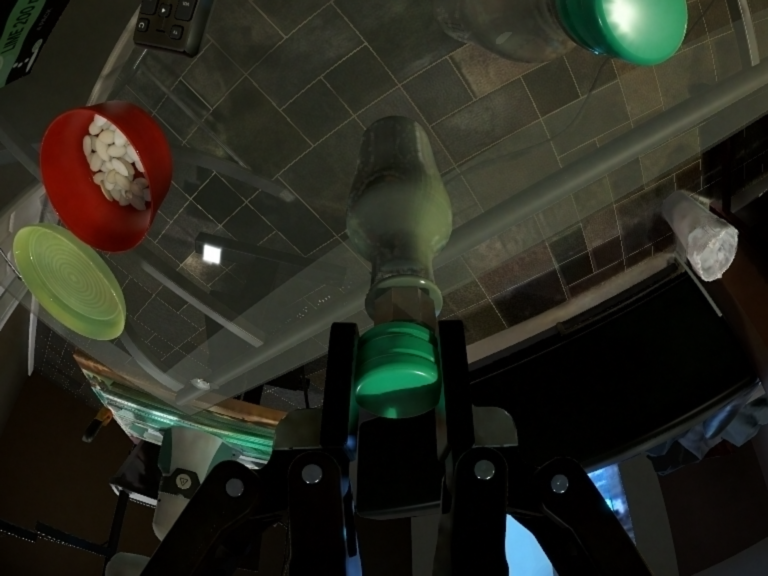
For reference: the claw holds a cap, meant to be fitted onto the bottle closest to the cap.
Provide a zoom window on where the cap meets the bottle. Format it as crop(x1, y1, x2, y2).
crop(320, 280, 470, 430)
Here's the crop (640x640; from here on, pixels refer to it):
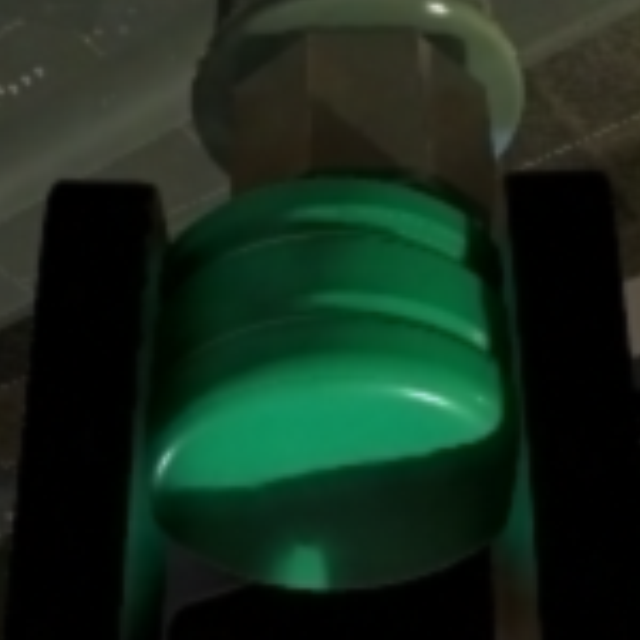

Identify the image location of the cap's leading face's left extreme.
(150, 309)

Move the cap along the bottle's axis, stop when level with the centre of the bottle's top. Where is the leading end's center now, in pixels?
(330, 259)

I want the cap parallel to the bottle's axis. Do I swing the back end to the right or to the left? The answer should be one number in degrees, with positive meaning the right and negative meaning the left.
0

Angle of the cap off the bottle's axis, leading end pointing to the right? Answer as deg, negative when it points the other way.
0

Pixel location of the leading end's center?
(331, 304)

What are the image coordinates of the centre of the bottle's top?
(364, 256)

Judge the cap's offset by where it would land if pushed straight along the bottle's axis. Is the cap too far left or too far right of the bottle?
left

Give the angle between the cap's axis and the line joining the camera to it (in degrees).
49°

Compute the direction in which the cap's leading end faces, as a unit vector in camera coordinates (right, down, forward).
[0.01, -0.62, 0.78]

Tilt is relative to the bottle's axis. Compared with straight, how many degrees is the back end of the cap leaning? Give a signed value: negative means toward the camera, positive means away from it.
-5°

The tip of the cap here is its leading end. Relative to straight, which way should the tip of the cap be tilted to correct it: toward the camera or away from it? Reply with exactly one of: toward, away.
toward
